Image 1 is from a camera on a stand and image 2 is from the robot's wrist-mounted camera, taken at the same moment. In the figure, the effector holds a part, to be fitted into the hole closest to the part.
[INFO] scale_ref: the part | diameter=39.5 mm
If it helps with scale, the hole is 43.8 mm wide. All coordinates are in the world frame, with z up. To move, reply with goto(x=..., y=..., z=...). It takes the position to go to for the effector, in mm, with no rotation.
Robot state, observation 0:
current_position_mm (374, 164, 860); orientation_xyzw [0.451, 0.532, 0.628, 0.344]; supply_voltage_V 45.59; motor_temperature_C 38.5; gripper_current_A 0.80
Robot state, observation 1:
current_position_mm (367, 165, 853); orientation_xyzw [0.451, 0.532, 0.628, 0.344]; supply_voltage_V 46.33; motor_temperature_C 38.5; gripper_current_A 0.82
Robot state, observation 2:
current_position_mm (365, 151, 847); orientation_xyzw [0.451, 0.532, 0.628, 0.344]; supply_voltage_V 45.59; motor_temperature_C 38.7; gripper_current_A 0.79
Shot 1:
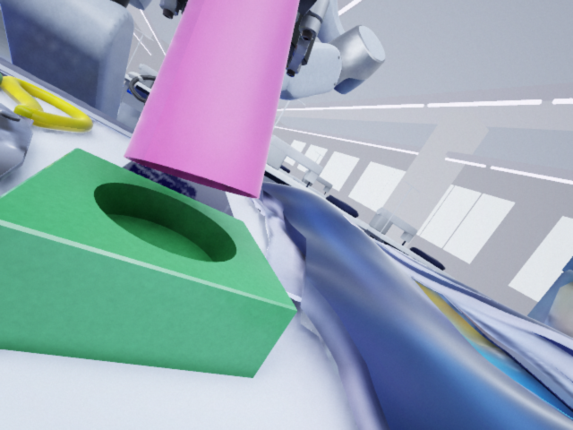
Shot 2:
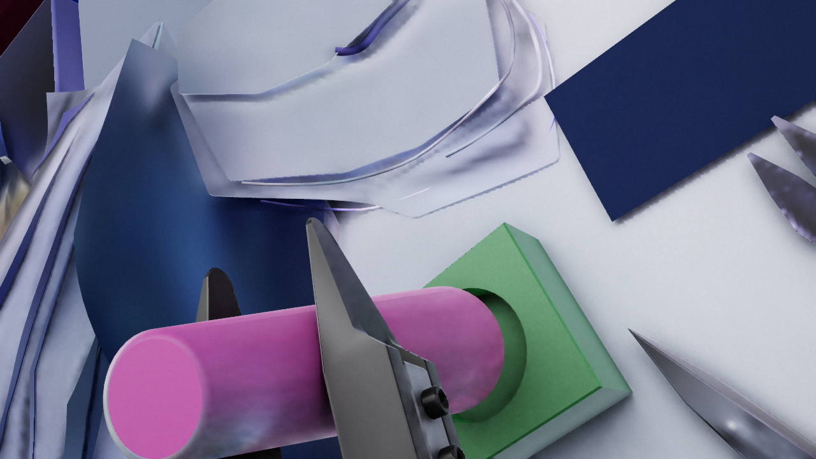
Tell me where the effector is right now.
(365, 151, 847)
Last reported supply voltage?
45.59 V
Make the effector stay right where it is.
goto(x=365, y=151, z=847)
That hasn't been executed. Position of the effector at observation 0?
(374, 164, 860)
